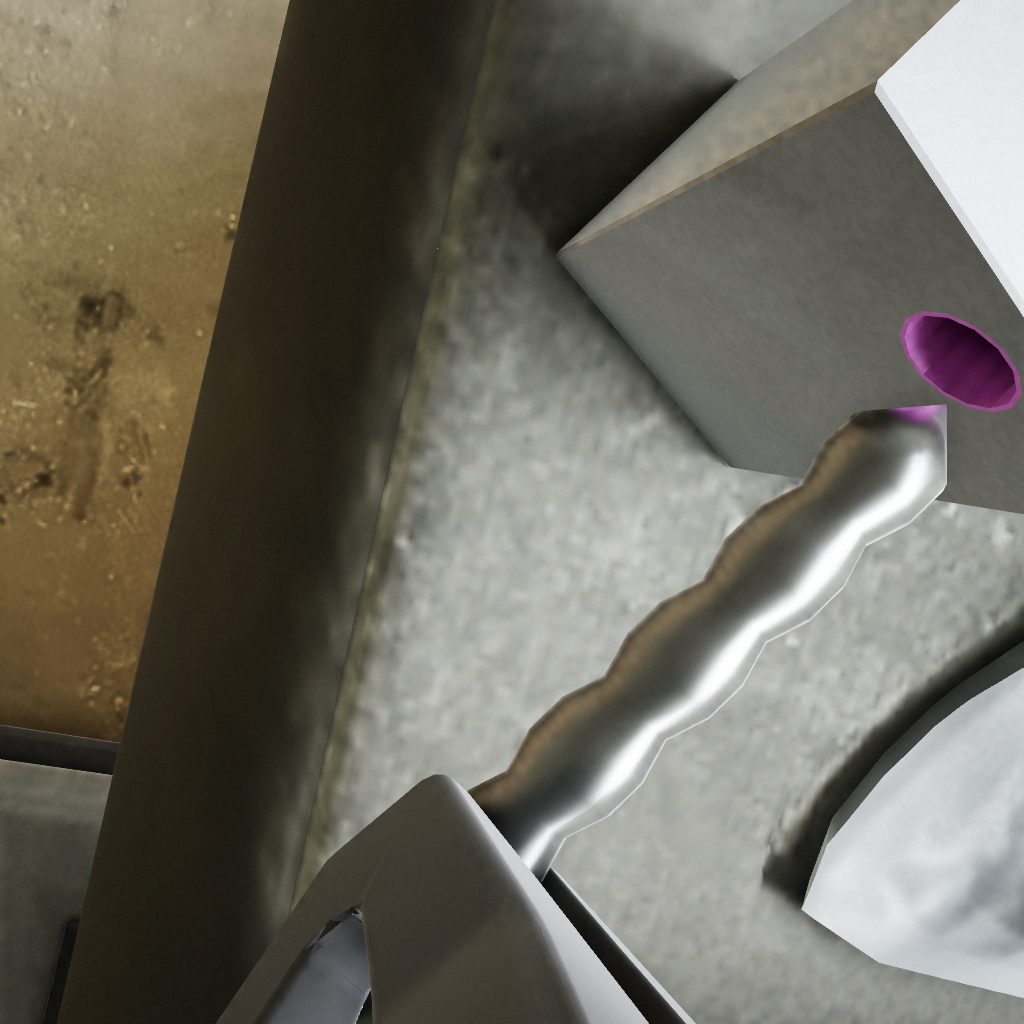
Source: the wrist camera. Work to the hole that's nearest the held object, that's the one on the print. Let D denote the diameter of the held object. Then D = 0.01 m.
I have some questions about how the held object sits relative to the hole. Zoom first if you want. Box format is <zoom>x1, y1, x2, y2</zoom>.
<zoom>414, 170, 1024, 780</zoom>
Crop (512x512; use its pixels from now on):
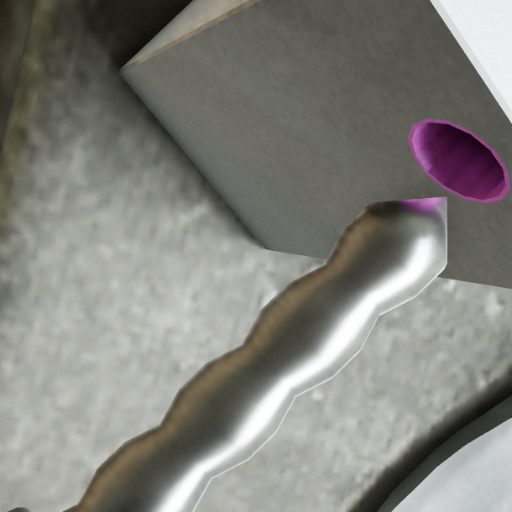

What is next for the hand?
Tilt the held object's back end 4° towards the camera, pivoting on its leading end. Shift the held object 1.9 mm left and 7.2 mm away from the camera. Then guide it straight in.

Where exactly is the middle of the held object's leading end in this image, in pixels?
(447, 196)

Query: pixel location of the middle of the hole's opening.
(456, 161)

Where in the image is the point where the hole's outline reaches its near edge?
(477, 139)

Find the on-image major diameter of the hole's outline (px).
106 px

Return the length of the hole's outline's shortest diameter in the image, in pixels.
56 px

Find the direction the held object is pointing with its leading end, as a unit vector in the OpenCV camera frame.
[0.72, -0.70, 0.01]

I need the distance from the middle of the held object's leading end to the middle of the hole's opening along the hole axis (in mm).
7.9 mm

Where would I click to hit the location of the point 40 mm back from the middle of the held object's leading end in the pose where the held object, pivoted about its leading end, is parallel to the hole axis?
(178, 473)

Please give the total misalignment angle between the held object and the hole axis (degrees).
5°
